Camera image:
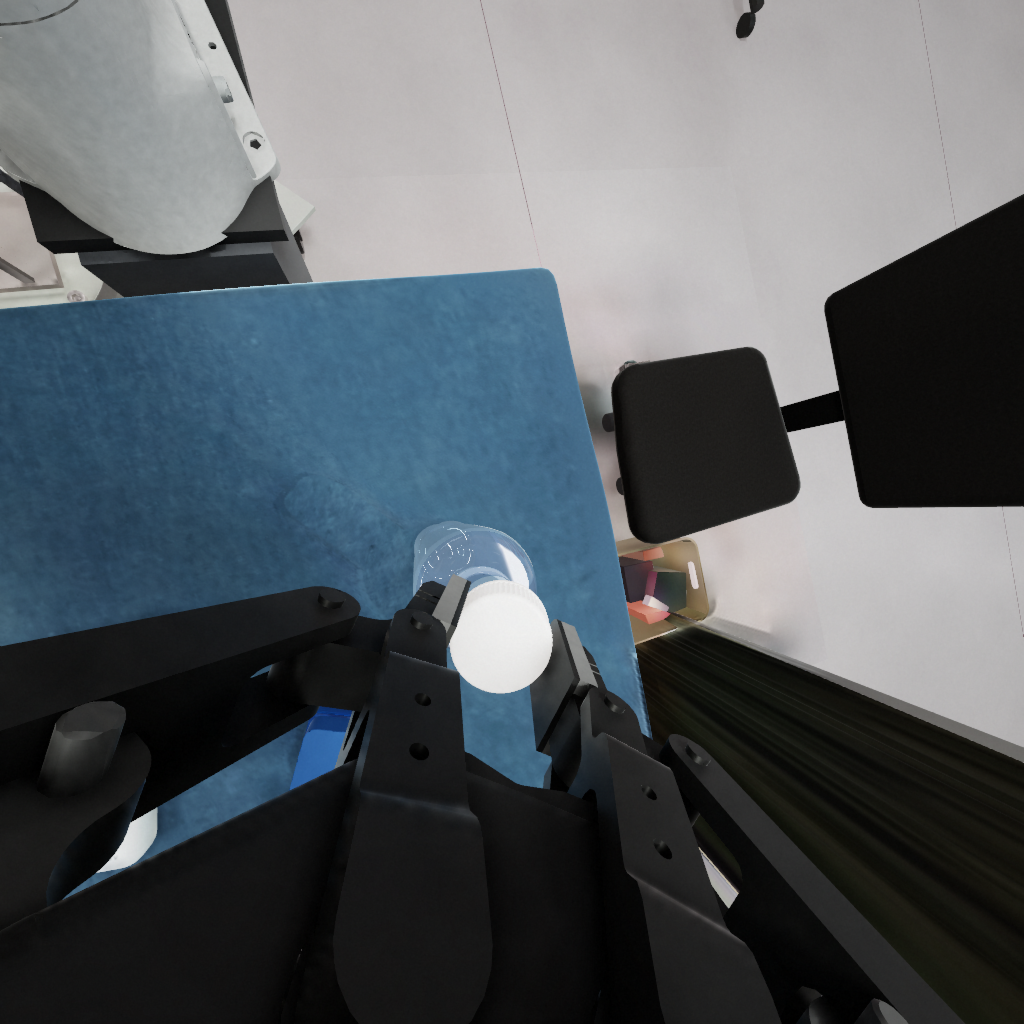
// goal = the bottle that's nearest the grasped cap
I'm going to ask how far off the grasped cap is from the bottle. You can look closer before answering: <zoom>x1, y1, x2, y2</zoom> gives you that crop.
<zoom>410, 540, 580, 710</zoom>
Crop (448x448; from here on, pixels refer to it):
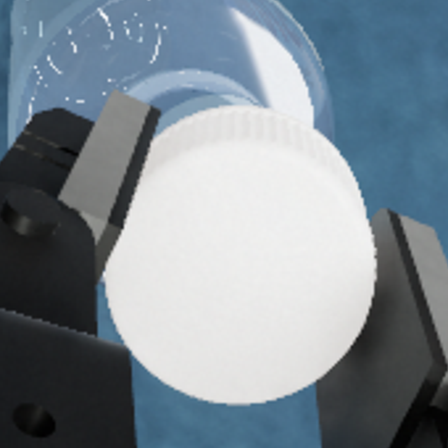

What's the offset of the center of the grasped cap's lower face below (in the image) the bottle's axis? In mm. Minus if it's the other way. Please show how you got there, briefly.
Leading end at (239, 229), bottle at (187, 168)
Gap along the axis ≈ 35.4 mm
Pushed straight on, it lands at (190, 166)
Its miss has a component of 2.1 px up in the image
Scale that way ≈ 6.22 px/mm
Offset = 2.1 / 6.22 = 0.3 mm
Answer: -0.3

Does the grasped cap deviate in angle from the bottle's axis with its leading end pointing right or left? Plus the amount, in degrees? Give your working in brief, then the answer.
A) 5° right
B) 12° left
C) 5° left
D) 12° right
Leading end at (239, 229)
10 mm back along its center line: (240, 259)
If it were straight, that would be at (258, 253)
The difference has a component of 17.8 px left
At about 8.31 px/mm, that's 17.8 / 8.31 = 2.1 mm
Its tail end leans asin(2.1 / 10) = 12° that way, so its leading end points right
Answer: D

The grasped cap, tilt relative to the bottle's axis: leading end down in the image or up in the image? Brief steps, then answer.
Leading end at (239, 229)
10 mm back along its center line: (240, 259)
If it were straight, that would be at (258, 253)
The difference has a component of 4.4 px down in the image
At about 8.52 px/mm, that's 4.4 / 8.52 = 0.5 mm
Its tail end leans asin(0.5 / 10) = 3° that way, so its leading end points up in the image
Answer: Up
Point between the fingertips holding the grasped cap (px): (238, 246)
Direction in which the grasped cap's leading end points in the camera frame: [-0.04, -0.05, 1.00]
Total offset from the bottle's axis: 0.6 mm
